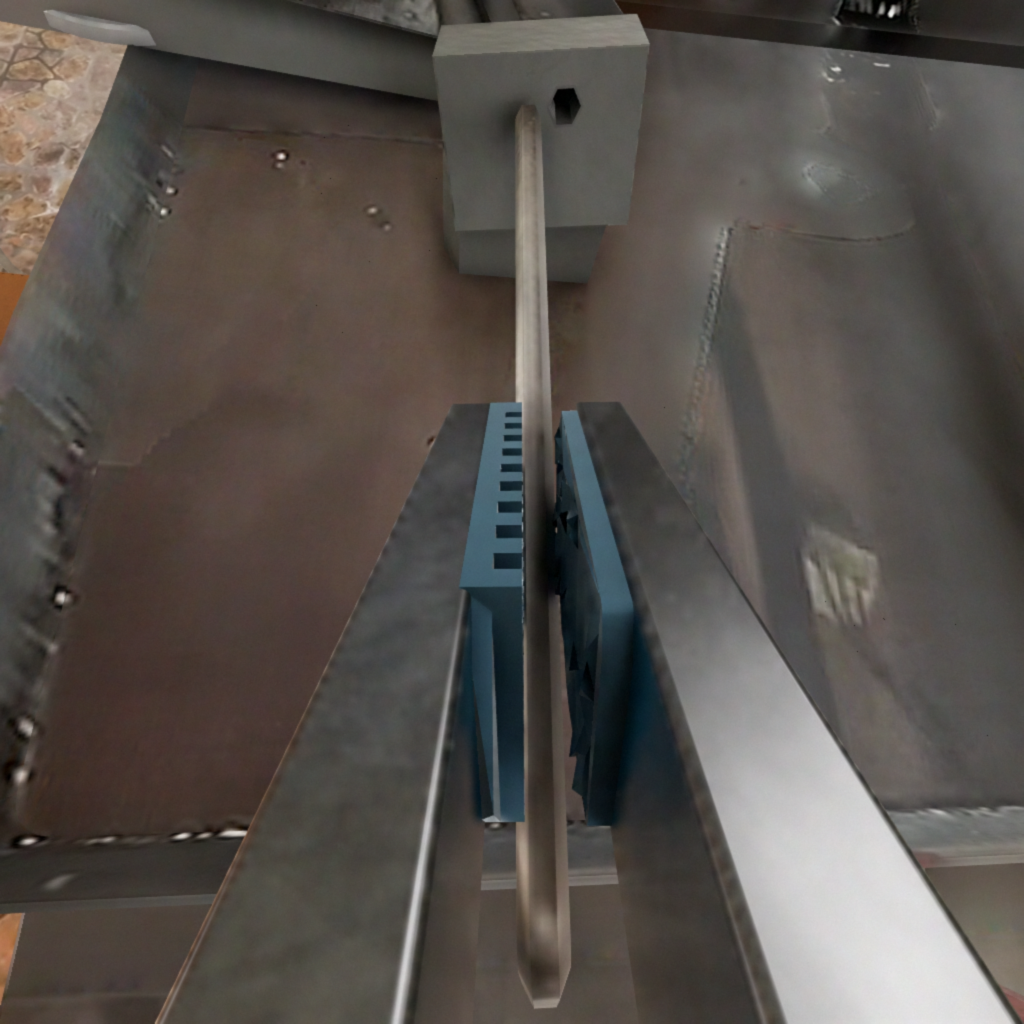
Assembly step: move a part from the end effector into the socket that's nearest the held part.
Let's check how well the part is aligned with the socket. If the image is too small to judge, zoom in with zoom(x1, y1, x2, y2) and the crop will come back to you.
zoom(420, 40, 610, 230)
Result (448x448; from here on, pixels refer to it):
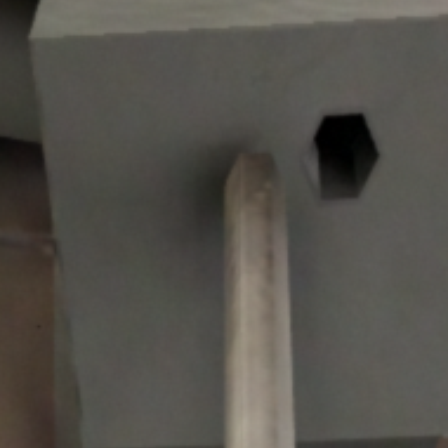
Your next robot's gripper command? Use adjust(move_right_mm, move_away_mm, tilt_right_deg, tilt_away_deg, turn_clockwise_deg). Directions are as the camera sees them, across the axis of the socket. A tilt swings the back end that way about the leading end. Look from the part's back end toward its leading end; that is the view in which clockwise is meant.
adjust(8.2, 0.3, 1, -9, 0)
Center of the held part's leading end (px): (254, 183)
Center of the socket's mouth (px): (341, 157)
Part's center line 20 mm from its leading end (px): (257, 317)
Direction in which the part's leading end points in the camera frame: [0.00, -0.90, 0.45]
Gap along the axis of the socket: 4.1 mm
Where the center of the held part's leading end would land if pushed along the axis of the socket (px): (254, 166)
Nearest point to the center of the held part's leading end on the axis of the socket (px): (343, 174)
